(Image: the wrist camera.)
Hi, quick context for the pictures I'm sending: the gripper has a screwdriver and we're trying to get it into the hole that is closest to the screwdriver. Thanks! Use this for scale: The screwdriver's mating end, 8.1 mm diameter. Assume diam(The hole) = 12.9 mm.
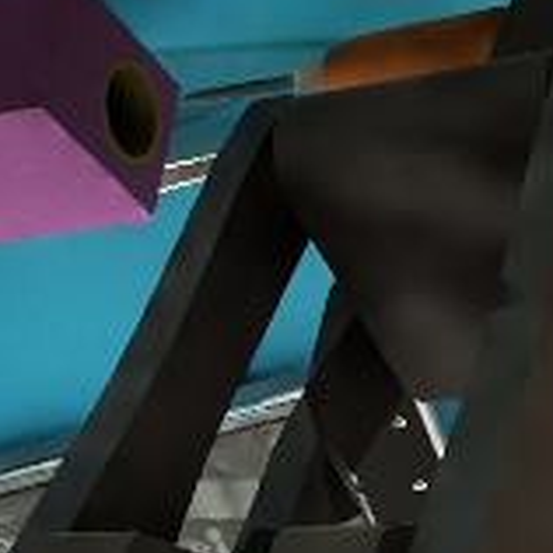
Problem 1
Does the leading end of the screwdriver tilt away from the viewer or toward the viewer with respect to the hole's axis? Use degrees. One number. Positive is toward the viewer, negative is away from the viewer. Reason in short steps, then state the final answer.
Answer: Leading end at (180, 100)
30 mm back along its center line: (366, 68)
If it were straight, that would be at (376, 66)
The difference has a component of 9.3 px toward the viewer
At about 3.03 px/mm, that's 9.3 / 3.03 = 3.1 mm
Its back end leans asin(3.1 / 30) = 6° that way, so its leading end points away from the viewer
So: -6

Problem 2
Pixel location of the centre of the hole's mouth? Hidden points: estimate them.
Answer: (131, 112)

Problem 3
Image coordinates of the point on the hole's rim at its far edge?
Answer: (155, 107)

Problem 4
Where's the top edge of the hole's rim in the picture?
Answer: (124, 67)

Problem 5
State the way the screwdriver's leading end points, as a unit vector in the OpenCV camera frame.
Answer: [-0.83, 0.19, 0.53]

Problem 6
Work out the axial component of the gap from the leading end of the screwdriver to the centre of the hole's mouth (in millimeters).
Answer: 8.3

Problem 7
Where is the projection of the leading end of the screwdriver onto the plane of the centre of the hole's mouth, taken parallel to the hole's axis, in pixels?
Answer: (131, 109)
